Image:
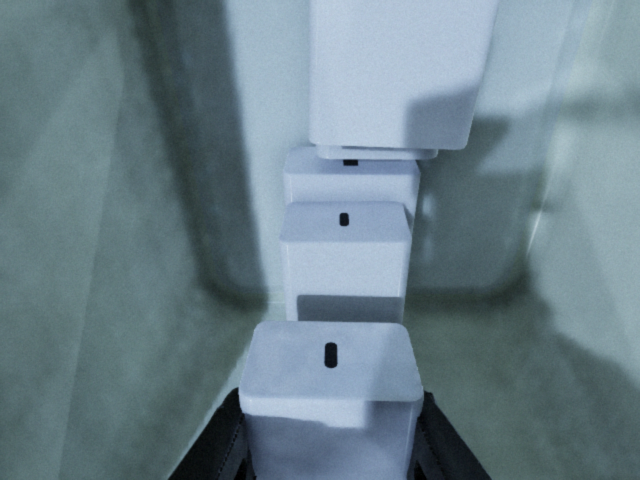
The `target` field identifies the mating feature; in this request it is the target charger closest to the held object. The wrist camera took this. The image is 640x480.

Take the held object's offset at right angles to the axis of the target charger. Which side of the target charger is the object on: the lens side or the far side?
the far side

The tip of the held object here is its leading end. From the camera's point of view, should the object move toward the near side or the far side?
Toward the near side.

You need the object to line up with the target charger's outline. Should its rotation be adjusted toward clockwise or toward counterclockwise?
It should be adjusted toward counterclockwise.

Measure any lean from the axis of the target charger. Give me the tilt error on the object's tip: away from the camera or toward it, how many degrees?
Away from the camera, 7°

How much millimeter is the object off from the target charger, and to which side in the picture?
4.2 mm to the left

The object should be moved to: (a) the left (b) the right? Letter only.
b

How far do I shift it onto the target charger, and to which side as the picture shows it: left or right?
4.2 mm to the right
